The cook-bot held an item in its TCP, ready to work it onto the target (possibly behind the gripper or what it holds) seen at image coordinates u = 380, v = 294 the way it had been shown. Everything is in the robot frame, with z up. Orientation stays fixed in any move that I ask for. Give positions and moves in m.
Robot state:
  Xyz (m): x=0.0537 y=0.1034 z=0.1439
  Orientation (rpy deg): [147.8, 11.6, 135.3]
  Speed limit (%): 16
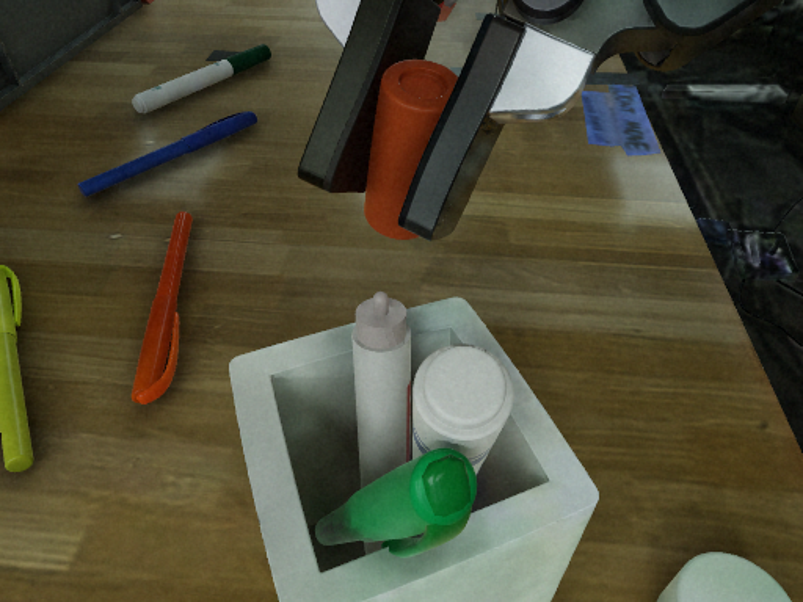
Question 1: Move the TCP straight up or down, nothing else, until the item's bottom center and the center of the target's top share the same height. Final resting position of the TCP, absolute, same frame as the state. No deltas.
x=0.0537 y=0.1034 z=0.1271
